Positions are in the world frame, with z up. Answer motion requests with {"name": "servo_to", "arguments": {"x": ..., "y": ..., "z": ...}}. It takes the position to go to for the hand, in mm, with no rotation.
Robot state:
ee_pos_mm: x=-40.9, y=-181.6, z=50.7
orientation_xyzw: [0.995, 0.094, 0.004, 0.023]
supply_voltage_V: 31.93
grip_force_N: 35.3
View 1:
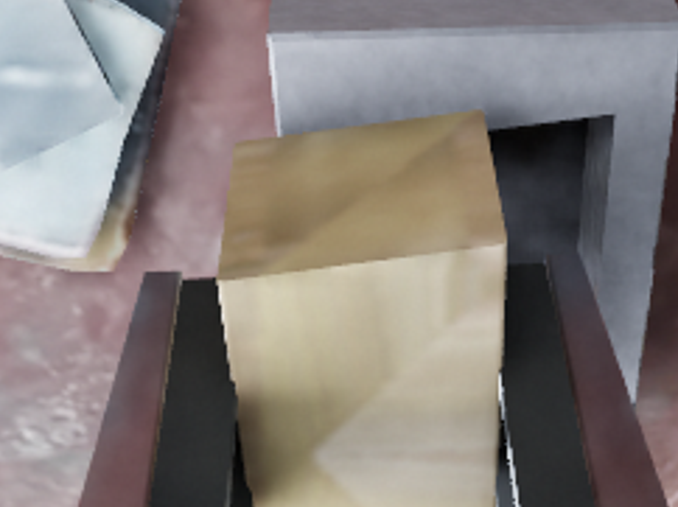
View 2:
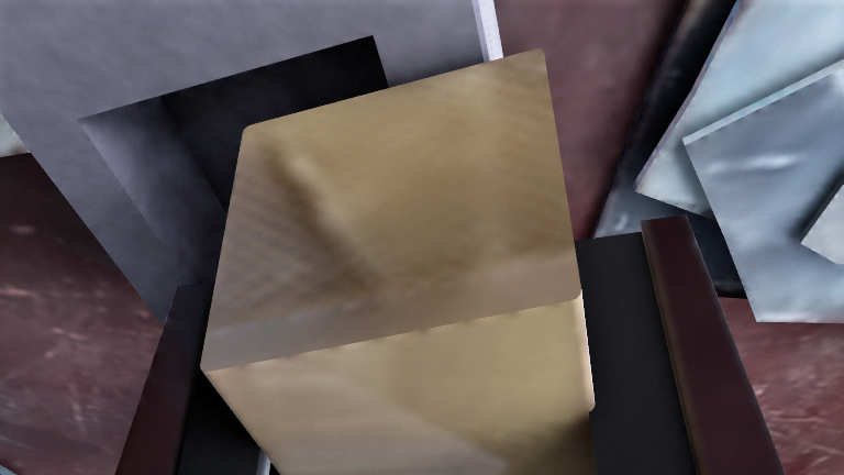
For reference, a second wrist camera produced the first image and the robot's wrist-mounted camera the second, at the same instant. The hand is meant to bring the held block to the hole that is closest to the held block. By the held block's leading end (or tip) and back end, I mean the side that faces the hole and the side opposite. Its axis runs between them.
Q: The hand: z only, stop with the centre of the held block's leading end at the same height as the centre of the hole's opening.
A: {"name": "servo_to", "arguments": {"x": -40.9, "y": -181.6, "z": 49.3}}

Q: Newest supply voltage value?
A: 31.93 V

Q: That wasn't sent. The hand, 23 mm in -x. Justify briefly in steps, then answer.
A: Now at x=-40.9, y=-181.6, z=50.7
Move by x=-23.0, y=0.0, z=0.0
x: -40.9 - 23.0 = -63.9
y: -181.6 + 0.0 = -181.6
z: 50.7 + 0.0 = 50.7
Answer: {"name": "servo_to", "arguments": {"x": -63.9, "y": -181.6, "z": 50.7}}
